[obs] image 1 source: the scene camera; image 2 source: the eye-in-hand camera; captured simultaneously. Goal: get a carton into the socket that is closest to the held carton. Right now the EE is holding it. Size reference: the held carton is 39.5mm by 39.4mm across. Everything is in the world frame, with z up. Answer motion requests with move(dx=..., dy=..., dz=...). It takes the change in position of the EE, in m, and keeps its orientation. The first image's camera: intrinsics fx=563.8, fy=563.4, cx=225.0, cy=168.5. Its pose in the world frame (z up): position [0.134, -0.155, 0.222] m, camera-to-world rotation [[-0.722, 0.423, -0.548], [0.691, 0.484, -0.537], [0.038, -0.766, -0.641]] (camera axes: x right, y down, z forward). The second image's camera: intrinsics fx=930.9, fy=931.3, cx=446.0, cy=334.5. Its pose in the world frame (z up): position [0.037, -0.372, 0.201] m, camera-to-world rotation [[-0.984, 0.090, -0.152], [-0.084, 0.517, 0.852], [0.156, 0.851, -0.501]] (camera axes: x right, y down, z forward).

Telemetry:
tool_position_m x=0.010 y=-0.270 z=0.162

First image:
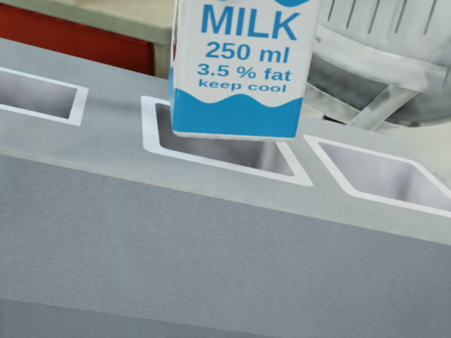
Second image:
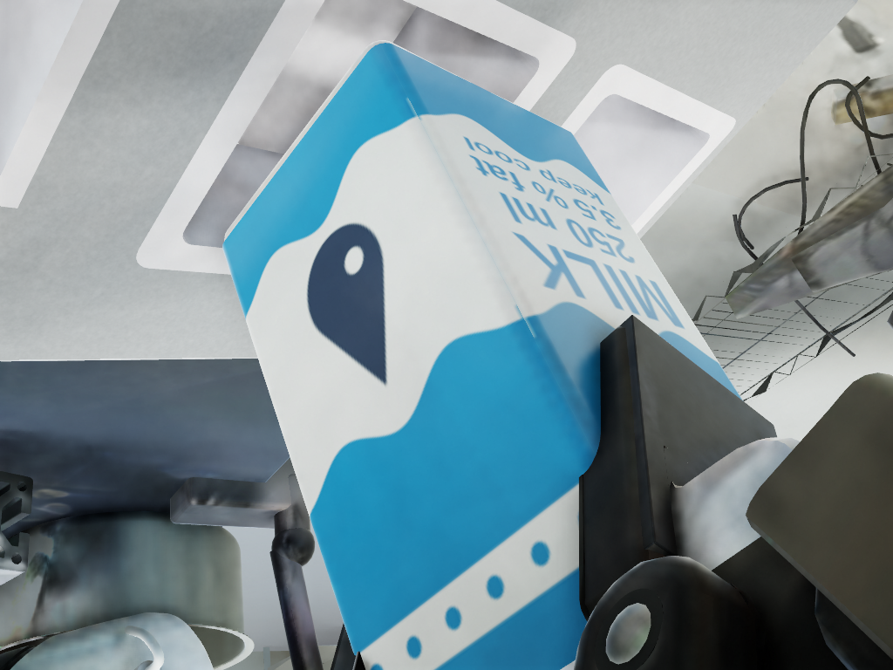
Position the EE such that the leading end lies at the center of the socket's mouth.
move(dx=0.003, dy=0.000, dz=-0.007)
